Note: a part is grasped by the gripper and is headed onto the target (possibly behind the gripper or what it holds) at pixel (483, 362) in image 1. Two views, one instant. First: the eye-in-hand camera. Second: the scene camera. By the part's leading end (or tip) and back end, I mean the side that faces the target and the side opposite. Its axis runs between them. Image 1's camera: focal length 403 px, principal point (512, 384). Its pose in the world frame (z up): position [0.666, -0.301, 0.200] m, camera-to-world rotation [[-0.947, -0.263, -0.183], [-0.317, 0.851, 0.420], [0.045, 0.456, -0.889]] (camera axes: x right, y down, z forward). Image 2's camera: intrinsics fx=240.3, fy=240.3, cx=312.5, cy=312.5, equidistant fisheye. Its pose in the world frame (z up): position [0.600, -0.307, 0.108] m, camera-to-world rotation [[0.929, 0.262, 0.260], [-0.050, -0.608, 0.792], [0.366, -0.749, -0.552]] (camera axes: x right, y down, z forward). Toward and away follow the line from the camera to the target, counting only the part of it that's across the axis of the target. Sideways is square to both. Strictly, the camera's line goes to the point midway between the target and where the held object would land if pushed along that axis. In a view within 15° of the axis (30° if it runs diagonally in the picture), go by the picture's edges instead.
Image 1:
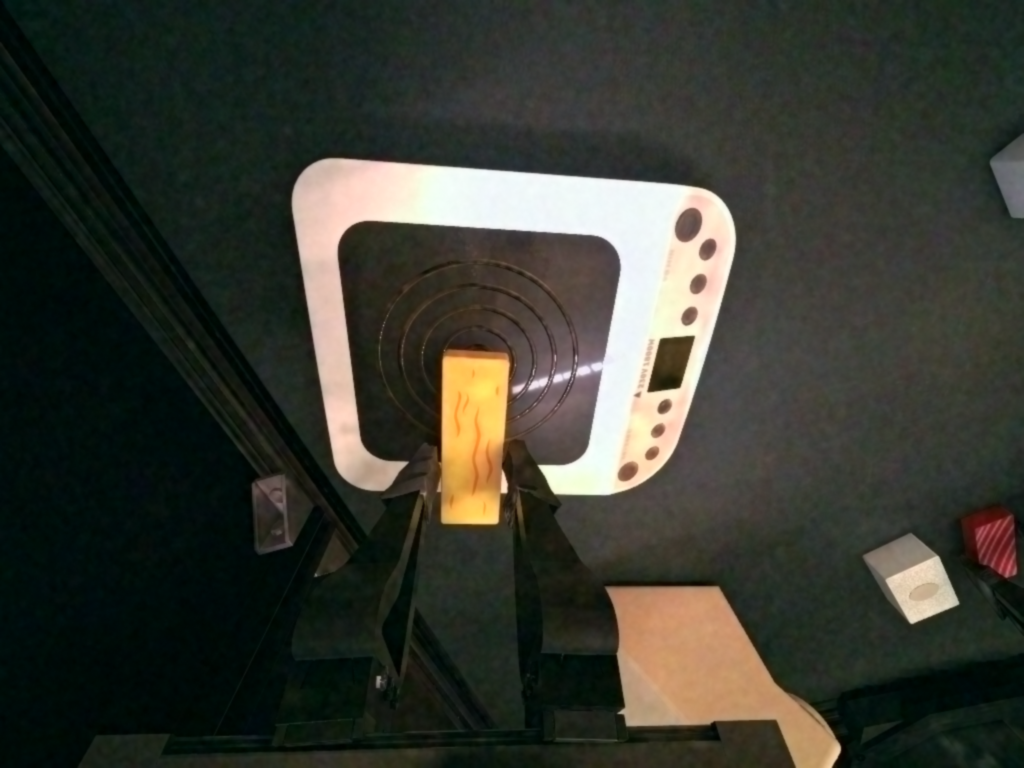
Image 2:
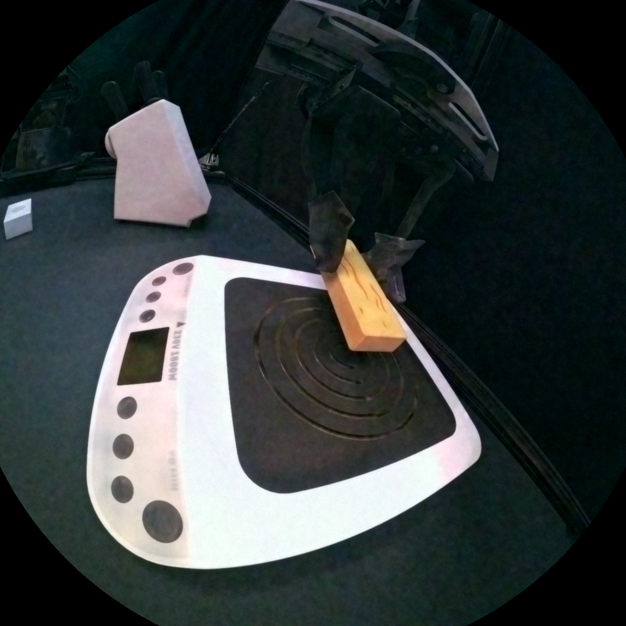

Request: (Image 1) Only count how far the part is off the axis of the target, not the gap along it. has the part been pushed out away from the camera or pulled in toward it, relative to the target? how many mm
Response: pushed out away from the camera, 25 mm
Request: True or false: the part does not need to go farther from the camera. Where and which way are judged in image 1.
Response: True
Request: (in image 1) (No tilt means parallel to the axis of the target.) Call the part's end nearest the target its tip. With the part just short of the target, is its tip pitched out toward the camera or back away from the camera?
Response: Back away from the camera
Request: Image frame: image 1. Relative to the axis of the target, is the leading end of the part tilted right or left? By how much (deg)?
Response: 0°
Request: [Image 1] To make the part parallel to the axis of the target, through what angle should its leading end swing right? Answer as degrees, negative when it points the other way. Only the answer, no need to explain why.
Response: 0
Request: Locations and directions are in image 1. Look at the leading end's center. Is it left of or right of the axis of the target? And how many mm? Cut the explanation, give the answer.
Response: 2 mm left
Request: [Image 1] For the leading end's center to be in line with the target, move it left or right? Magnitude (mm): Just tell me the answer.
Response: 2 mm right
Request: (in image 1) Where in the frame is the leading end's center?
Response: (473, 434)
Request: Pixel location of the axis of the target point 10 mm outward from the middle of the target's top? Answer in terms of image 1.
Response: (482, 371)
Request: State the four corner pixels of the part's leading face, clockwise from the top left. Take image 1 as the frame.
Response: (445, 348), (508, 351), (498, 508), (443, 507)
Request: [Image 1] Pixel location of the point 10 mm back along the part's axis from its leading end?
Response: (472, 445)
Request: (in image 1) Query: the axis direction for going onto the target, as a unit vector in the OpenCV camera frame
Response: [-0.05, -0.46, 0.89]
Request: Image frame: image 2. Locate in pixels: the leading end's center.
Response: (346, 291)
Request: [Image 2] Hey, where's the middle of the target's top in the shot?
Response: (341, 354)
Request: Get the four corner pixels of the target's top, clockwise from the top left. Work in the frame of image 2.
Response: (196, 253), (379, 286), (490, 449), (193, 572)
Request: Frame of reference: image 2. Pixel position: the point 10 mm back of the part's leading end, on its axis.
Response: (355, 277)
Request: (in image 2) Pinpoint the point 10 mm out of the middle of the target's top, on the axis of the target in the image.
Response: (351, 340)
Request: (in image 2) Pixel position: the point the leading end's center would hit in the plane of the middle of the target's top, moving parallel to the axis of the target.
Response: (329, 320)
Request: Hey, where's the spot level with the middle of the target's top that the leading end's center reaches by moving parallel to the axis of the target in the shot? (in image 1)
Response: (475, 410)
